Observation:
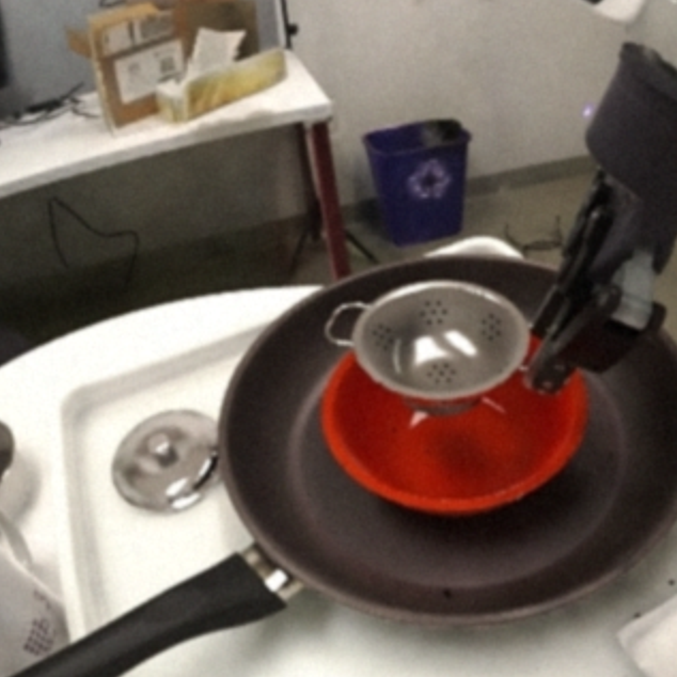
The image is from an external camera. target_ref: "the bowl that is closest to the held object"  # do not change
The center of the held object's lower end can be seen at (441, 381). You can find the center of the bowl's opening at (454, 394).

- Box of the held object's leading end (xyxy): [395, 350, 487, 416]
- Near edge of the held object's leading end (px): (444, 416)
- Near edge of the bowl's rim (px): (463, 502)
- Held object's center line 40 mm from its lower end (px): (440, 332)
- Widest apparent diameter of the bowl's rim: 252 px
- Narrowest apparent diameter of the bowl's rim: 186 px
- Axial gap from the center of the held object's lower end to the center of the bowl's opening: 3.9 mm
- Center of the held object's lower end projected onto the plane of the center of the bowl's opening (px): (442, 385)
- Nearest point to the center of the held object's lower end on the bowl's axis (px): (454, 390)
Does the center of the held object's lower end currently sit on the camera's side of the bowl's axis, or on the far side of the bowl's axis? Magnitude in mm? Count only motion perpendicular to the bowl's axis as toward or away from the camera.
Far side, 8.5 mm
